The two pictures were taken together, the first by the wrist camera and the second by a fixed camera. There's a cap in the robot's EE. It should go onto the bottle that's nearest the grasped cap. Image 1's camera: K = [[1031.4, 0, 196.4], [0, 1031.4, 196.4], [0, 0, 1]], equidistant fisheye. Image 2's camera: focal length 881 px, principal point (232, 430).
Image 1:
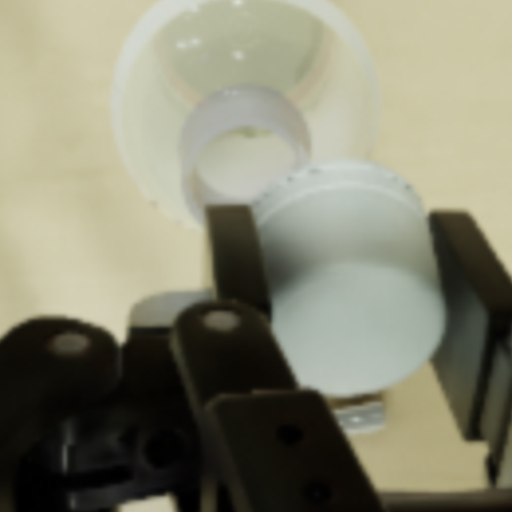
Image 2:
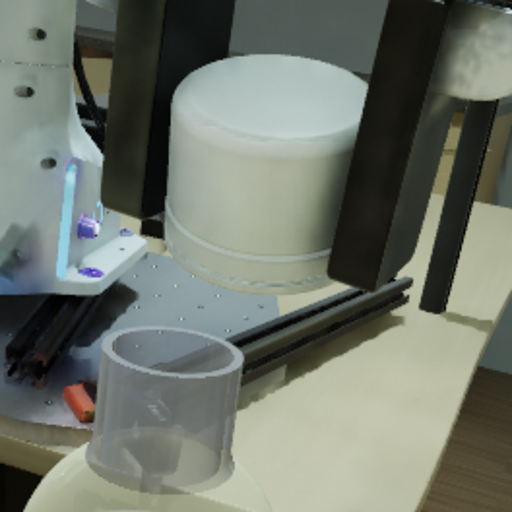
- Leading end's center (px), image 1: (332, 231)
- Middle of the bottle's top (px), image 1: (247, 182)
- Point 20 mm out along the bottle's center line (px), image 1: (248, 217)
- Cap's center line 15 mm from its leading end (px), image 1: (343, 293)
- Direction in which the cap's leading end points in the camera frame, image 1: [-0.02, -0.62, 0.78]
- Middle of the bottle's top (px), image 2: (173, 349)
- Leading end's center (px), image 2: (265, 238)
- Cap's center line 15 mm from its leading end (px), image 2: (272, 149)
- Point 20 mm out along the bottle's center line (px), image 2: (187, 236)
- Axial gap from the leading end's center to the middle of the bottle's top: 23 mm
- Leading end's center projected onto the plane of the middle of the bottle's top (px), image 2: (245, 372)
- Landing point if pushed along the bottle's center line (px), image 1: (322, 190)

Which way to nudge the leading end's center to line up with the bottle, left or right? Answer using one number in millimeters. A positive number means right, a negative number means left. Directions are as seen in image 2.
-13

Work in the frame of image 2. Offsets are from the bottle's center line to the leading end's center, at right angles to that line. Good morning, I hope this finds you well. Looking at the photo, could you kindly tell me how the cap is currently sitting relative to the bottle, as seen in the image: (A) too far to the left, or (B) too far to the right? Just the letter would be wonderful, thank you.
B

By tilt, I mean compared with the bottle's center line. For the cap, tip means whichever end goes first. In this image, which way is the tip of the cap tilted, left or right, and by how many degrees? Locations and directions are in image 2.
Right, 5 degrees

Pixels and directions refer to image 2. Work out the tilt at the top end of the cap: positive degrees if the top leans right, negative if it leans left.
-5°

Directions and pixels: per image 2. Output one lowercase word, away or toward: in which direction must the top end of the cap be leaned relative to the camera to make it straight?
away

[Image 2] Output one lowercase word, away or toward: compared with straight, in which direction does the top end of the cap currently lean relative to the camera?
toward

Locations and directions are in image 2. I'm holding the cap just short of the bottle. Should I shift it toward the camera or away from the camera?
I should shift it away from the camera.

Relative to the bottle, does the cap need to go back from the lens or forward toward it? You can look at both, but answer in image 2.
Back from the lens, 6 mm.
